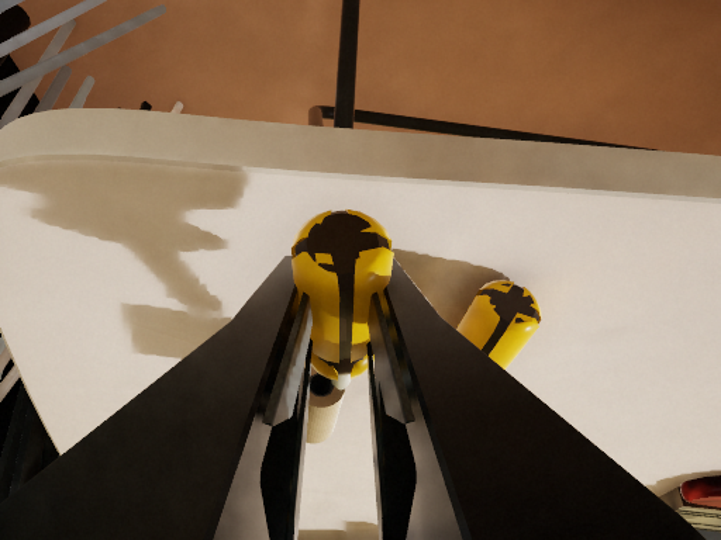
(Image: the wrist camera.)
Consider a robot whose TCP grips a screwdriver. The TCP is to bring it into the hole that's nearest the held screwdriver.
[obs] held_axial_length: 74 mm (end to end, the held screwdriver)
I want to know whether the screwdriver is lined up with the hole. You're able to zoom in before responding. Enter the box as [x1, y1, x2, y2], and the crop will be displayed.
[260, 270, 410, 420]
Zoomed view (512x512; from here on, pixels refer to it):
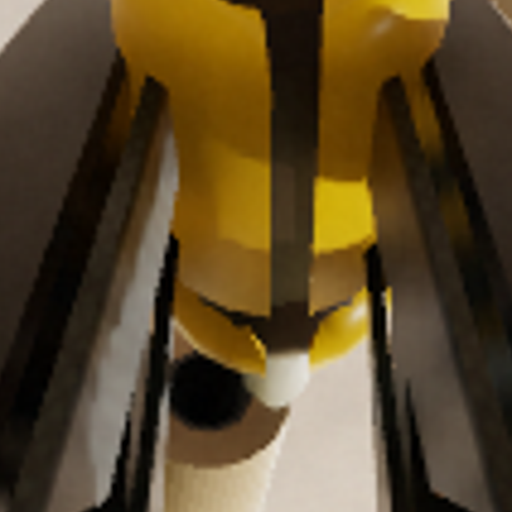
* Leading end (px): (275, 389)
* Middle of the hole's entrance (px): (207, 390)
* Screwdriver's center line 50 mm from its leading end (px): (277, 124)
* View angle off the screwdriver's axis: 18°
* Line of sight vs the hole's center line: 28°
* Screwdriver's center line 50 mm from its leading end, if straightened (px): (379, 14)
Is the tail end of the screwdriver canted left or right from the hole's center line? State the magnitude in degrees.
Left, 5°
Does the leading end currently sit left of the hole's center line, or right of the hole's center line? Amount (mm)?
Right, 5.4 mm
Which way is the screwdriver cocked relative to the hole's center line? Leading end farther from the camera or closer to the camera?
Farther
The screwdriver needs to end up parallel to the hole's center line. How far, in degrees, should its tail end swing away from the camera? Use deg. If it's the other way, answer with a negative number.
11
